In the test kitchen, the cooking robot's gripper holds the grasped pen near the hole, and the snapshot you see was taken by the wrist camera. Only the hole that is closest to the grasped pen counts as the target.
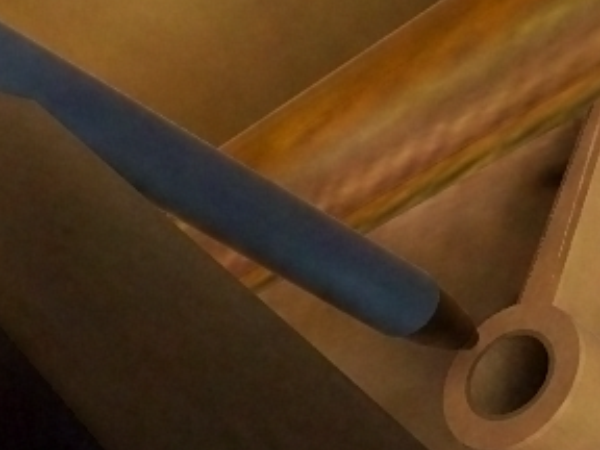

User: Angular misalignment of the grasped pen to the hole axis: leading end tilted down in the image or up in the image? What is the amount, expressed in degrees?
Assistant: Up, 5 deg
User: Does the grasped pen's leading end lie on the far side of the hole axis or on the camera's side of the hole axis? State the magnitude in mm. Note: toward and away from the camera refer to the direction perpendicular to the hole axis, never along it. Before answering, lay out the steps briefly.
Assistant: Leading end at [469, 339], hole at [508, 374]
Gap along the axis ≈ 3.1 mm
Pushed straight in, it lands at [487, 352]
Its miss has a component of 30.1 px away from the camera
Scale that way ≈ 5.4 px/mm
Offset = 30.1 / 5.4 = 5.6 mm
=> Far side, 5.6 mm
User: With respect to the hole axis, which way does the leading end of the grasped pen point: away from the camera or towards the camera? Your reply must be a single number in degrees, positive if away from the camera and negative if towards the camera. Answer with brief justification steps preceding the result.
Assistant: If it were straight, the grasped pen would be seen about 54° from end-on
It's seen about 42° from end-on
Its rear end leans 54 - 42 = 12° towards the camera, so its leading end points away from the camera
=> 12
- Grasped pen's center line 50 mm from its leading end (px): [187, 176]
